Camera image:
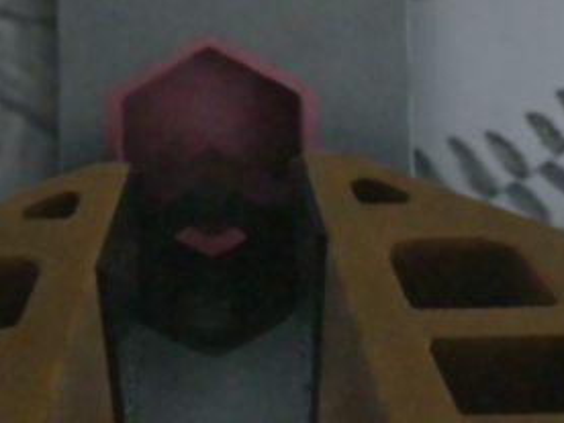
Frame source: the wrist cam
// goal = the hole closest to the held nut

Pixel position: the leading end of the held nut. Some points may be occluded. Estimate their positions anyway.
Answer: (212, 226)

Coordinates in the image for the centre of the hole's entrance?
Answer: (210, 151)

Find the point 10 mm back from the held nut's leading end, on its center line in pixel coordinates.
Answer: (211, 270)

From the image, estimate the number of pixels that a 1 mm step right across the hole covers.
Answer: 8.6

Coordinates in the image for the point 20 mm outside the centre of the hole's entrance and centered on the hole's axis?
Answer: (207, 204)

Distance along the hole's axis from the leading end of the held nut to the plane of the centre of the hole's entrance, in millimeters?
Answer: Hard to tell when looking along the axis: about 0 to 7 mm. A side view would settle it.

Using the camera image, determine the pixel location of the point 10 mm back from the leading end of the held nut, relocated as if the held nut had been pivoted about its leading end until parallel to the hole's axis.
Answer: (211, 259)

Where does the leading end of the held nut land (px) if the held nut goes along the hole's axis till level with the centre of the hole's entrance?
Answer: (212, 223)

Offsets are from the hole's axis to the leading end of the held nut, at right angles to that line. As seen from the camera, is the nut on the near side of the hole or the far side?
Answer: far

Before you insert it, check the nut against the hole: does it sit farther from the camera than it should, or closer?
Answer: Farther

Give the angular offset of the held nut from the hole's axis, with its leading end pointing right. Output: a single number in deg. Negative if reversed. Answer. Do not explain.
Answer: -0.6

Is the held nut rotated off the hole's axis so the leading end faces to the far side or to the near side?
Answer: near side

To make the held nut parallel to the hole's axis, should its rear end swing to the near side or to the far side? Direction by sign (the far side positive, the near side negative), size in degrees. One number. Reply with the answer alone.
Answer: -6.8
